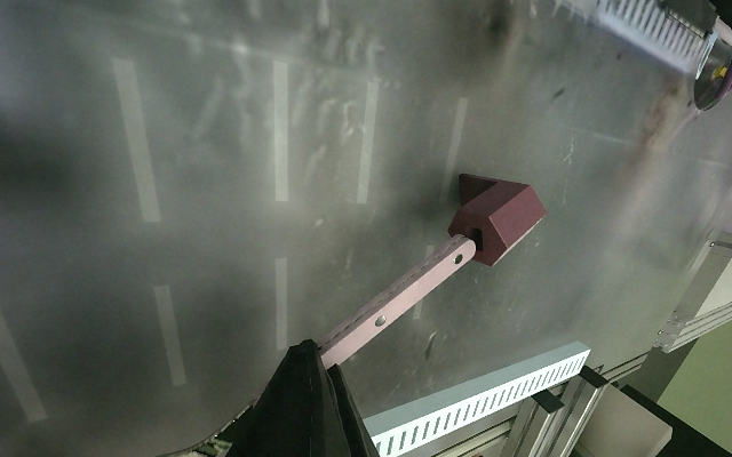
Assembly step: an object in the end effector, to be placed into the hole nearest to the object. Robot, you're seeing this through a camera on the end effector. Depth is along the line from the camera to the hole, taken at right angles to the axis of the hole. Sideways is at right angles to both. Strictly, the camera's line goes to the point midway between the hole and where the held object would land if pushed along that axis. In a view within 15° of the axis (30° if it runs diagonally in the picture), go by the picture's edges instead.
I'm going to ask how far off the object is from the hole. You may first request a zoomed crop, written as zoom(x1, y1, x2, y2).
zoom(380, 190, 500, 310)
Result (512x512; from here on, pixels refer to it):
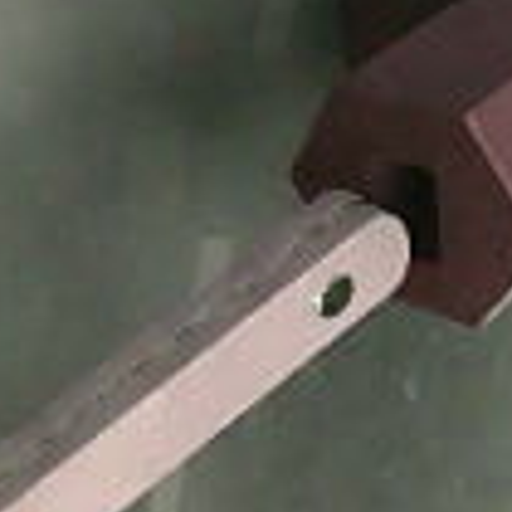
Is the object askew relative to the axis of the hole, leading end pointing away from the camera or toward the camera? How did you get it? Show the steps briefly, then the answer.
If it were straight, the object would be seen about 48° from end-on
It's seen about 63° from end-on
Its back end leans 63 - 48 = 15° away from the camera, so its leading end points toward the camera
So: Toward
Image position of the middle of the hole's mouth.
(402,209)
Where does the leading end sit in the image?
(383,222)
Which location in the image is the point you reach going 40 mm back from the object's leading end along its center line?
(111,439)
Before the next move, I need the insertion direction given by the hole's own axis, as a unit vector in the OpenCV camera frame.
[0.78, -0.46, 0.42]
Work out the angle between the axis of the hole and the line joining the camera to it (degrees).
47°
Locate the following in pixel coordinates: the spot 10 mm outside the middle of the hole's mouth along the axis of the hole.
(348,252)
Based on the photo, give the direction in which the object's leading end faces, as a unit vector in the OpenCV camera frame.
[0.80, -0.57, 0.17]
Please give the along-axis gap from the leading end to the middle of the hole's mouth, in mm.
3.5 mm
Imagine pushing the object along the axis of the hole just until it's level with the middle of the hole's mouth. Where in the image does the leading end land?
(402,207)
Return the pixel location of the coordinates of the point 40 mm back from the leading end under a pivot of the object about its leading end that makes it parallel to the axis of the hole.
(134,420)
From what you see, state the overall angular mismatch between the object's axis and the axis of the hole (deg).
15°
